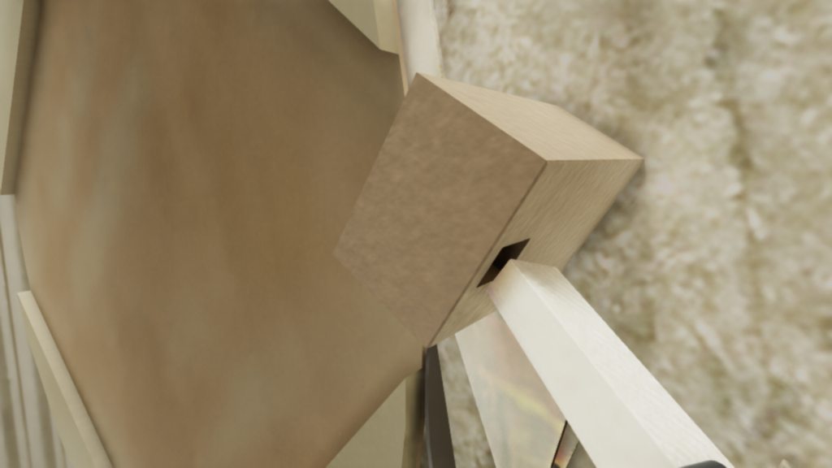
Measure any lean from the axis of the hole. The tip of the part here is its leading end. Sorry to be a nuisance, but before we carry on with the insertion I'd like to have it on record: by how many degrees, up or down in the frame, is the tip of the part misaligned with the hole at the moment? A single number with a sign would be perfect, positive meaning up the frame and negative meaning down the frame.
+11.7°

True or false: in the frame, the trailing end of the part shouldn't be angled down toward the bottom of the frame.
True

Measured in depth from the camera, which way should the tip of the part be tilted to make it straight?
Toward the camera

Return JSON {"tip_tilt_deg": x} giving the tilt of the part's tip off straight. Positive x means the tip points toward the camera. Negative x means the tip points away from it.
{"tip_tilt_deg": -25.0}

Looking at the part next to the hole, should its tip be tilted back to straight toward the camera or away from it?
Its tip should be tilted back toward the camera.
